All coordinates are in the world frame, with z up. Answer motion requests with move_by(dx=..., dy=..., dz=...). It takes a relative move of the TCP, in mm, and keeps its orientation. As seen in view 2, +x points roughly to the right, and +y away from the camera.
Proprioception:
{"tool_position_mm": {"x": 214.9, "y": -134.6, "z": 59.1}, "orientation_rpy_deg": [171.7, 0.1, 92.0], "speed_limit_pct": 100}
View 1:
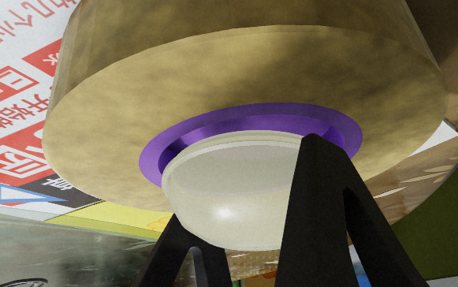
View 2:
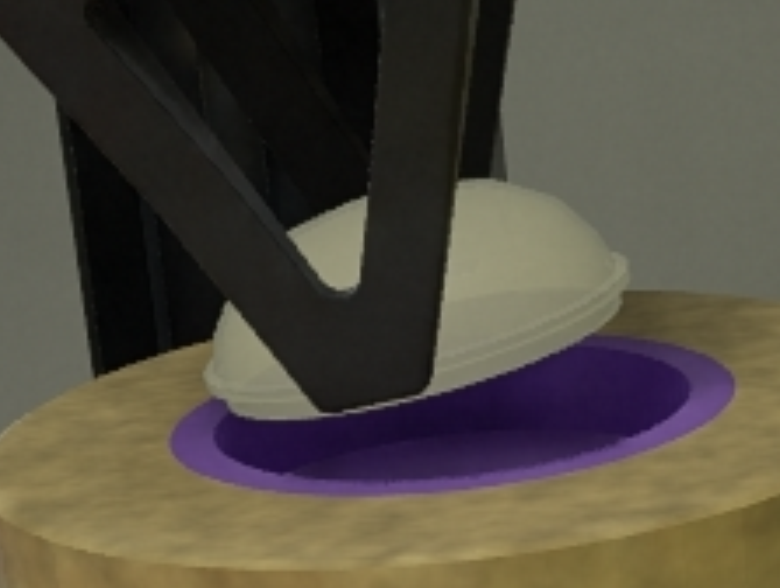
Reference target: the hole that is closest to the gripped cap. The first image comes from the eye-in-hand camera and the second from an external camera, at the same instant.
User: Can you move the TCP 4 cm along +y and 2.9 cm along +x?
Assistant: move_by(dx=29.0, dy=40.0, dz=0.0)
